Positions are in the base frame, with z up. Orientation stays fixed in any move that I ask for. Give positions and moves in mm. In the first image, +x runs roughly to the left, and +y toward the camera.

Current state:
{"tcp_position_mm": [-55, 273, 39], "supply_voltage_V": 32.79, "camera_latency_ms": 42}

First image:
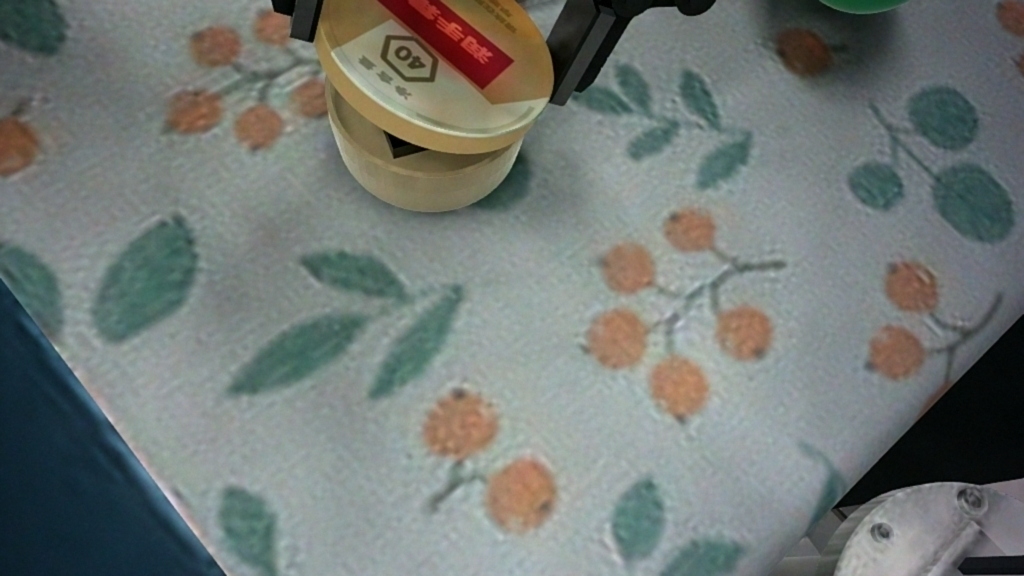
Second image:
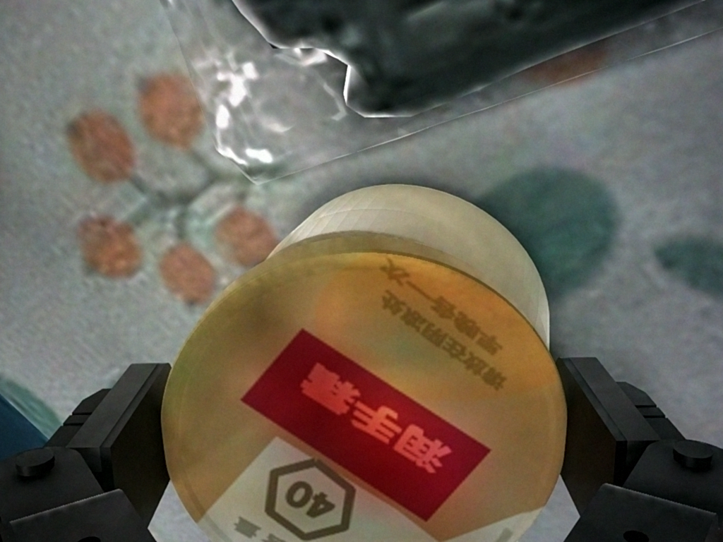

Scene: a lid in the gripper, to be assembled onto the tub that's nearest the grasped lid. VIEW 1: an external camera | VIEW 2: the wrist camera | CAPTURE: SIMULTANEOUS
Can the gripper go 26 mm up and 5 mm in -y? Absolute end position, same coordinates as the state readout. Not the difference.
[-55, 268, 65]
